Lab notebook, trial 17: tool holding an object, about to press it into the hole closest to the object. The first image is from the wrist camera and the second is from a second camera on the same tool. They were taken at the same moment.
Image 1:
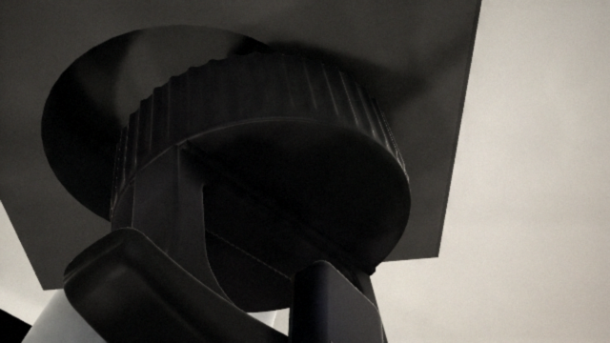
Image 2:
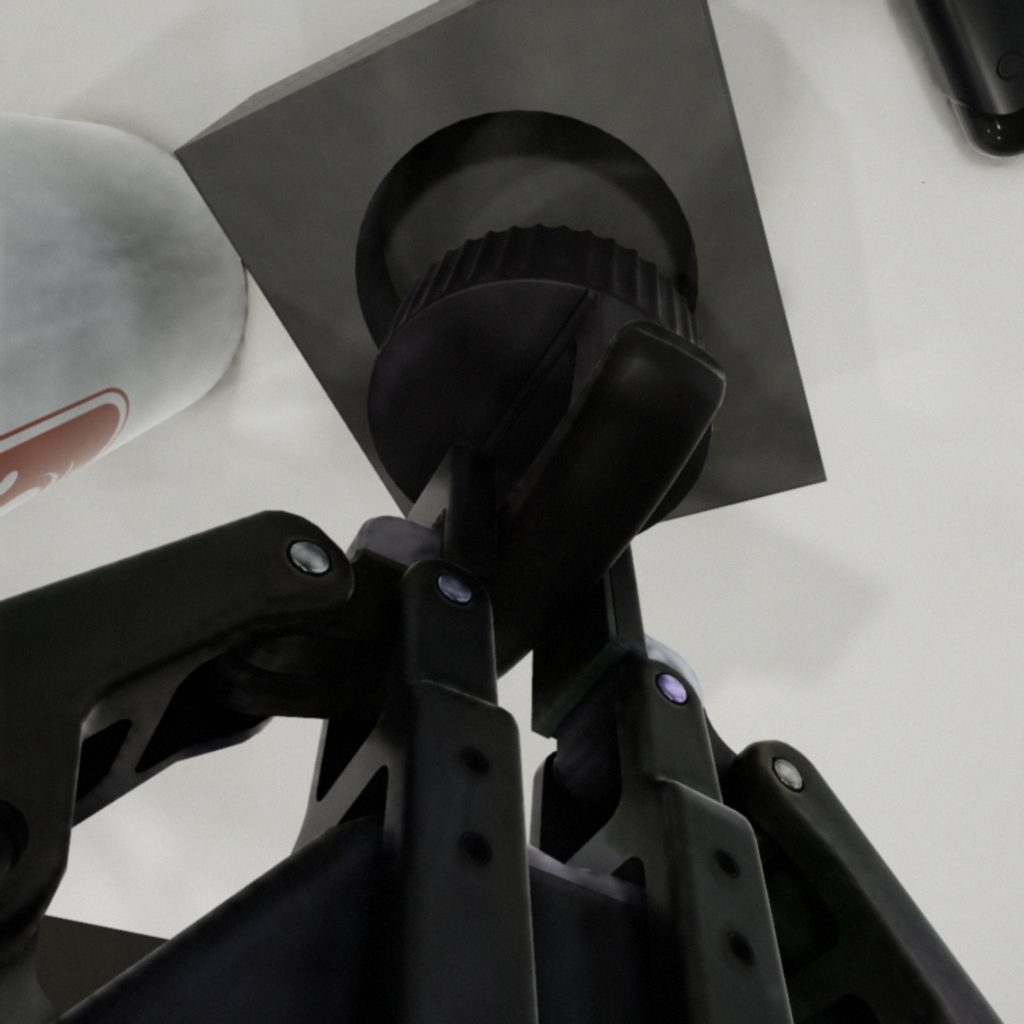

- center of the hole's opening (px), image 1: [190, 147]
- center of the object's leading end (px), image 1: [255, 161]
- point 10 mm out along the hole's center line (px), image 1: [189, 175]
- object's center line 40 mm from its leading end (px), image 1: [275, 295]
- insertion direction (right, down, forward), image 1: [-0.09, -0.70, 0.71]
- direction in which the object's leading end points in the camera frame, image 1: [-0.15, -0.72, 0.68]
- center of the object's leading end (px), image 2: [545, 372]
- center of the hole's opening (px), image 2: [523, 294]
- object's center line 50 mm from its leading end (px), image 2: [520, 534]
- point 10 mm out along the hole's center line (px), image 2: [518, 315]
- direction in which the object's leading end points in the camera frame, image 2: [0.12, -0.68, 0.72]
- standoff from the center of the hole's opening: 5.9 mm
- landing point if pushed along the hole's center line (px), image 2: [547, 359]
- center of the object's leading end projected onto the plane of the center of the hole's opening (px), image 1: [254, 145]
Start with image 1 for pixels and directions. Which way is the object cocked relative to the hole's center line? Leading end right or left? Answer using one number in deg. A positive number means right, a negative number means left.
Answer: -3.9
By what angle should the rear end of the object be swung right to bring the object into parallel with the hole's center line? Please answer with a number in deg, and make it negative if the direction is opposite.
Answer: -3.9
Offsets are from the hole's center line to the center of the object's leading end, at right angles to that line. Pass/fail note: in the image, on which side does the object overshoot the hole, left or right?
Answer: Right
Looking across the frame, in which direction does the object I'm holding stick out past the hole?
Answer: To the right.
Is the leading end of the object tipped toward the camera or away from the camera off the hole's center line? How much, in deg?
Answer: toward, 1.8°
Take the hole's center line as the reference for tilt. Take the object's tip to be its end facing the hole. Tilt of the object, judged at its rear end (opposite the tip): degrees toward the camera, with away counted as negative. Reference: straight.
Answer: -1.8°
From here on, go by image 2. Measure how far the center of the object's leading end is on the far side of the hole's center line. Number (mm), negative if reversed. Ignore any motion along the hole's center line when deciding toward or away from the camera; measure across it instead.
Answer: 14.3
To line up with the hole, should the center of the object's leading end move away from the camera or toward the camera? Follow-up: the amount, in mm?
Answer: toward, 14.3 mm
